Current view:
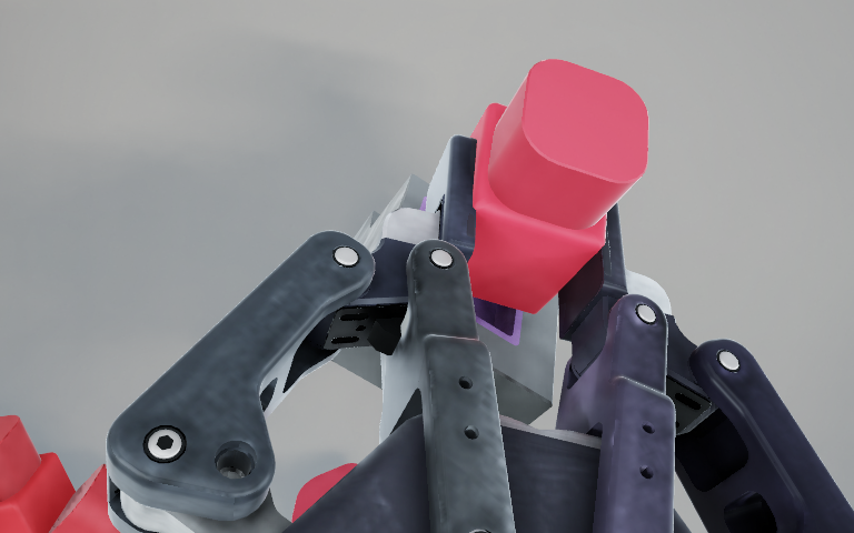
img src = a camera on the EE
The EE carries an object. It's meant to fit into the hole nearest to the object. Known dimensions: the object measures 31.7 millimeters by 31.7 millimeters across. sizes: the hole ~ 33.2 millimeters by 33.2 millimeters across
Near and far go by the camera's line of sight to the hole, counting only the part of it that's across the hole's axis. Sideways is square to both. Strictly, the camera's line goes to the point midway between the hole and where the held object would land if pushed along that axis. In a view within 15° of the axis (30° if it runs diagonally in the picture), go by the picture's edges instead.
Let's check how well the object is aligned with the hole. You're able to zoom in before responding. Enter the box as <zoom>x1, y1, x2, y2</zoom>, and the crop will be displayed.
<zoom>340, 0, 800, 460</zoom>
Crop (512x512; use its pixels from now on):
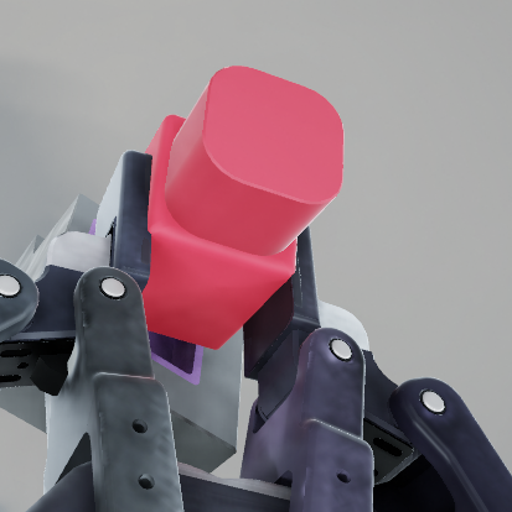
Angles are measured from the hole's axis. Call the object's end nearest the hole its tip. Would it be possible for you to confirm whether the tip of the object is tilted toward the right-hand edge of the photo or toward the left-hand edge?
It is tilted toward the right-hand edge.
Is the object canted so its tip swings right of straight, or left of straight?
Right
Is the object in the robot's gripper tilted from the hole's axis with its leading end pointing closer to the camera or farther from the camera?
Farther
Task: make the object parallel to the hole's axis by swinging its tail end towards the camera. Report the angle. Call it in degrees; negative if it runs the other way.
-22.2
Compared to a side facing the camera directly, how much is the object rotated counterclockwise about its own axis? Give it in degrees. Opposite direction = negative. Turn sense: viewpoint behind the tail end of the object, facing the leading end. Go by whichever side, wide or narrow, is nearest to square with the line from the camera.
+24.6
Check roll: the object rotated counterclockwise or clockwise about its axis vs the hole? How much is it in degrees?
9.9° counterclockwise
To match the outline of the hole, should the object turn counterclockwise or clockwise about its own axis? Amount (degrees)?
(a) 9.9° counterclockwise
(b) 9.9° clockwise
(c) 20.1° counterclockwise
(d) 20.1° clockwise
b
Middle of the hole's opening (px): x=143, y=297
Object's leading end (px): x=165, y=276
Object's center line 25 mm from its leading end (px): x=206, y=223
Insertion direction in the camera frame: [-0.53, 0.61, 0.60]
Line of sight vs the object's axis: 35.6°
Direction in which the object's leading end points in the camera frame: [-0.29, 0.44, 0.85]
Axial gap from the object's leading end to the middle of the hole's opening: 8.3 mm
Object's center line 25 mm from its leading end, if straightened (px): x=229, y=207
